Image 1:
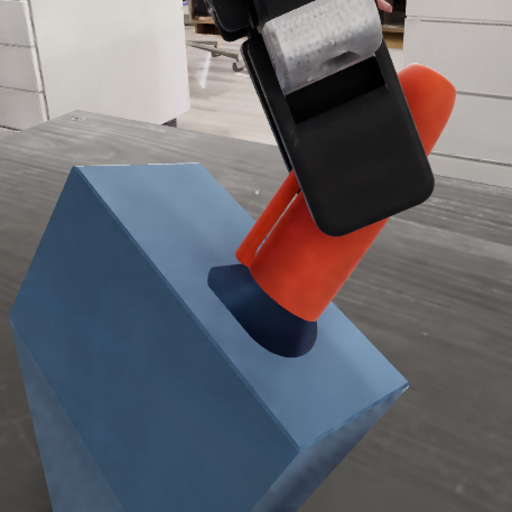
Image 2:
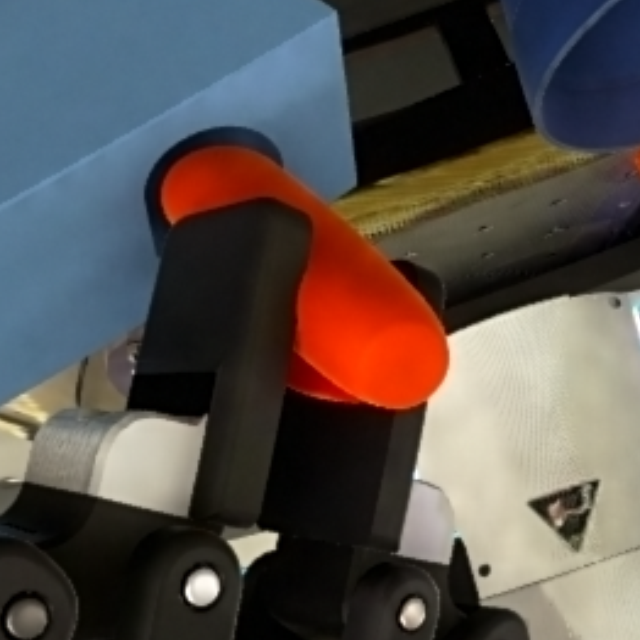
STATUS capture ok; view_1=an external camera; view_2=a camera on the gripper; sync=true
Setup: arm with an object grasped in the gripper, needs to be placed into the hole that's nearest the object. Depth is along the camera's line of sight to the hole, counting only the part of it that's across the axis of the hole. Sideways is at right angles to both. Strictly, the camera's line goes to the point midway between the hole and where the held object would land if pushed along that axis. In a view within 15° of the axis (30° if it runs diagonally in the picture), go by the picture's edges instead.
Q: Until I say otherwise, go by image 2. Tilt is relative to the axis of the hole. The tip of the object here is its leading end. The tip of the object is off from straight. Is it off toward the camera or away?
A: away

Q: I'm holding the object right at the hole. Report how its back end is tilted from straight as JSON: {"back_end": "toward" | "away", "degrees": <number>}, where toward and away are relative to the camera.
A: {"back_end": "toward", "degrees": 19}
